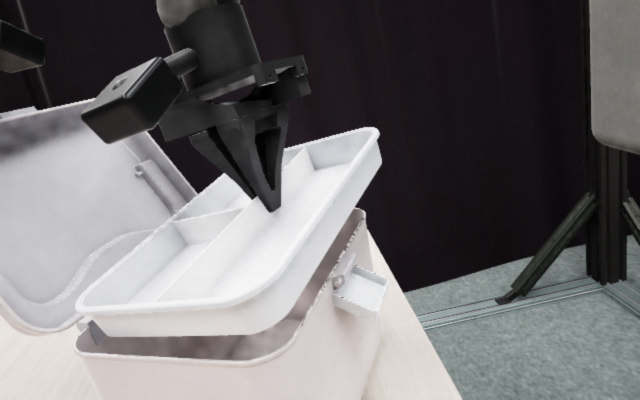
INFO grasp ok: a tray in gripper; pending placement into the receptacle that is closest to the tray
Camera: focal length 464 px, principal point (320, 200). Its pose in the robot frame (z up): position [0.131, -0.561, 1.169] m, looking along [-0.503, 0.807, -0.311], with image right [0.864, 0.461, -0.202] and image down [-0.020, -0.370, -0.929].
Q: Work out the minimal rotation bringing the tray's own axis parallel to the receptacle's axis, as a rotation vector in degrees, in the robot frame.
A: [-8, 8, 0]
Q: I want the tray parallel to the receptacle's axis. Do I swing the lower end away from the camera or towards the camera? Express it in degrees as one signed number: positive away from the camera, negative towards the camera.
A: -1.2
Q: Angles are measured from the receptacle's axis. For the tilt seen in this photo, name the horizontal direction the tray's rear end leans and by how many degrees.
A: Left, 11.2°
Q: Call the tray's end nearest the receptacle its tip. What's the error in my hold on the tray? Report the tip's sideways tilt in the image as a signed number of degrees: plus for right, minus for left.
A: 11.2°
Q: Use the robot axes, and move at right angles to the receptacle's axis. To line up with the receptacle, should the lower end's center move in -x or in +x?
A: -x
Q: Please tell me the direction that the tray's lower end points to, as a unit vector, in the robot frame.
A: [0.13, 0.15, -0.98]
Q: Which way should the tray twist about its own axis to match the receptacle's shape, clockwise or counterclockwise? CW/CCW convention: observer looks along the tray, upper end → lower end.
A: counterclockwise
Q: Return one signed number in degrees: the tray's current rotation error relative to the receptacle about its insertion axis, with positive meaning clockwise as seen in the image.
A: 6.3
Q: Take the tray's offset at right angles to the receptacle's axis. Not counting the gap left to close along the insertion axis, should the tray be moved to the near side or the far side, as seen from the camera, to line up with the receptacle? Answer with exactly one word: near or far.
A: far
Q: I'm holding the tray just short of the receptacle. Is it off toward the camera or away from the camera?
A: It's off toward the camera.
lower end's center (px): (259, 235)
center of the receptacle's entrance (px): (242, 265)
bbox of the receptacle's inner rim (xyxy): [58, 206, 369, 363]
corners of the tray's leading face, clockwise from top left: (93, 339), (251, 187), (388, 155), (277, 336)
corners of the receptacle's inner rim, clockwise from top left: (58, 351), (225, 217), (369, 206), (277, 363)
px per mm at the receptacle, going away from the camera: 0.5
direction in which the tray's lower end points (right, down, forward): [0.38, 0.85, 0.36]
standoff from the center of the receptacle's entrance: 0.0246 m
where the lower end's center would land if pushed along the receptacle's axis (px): (267, 265)
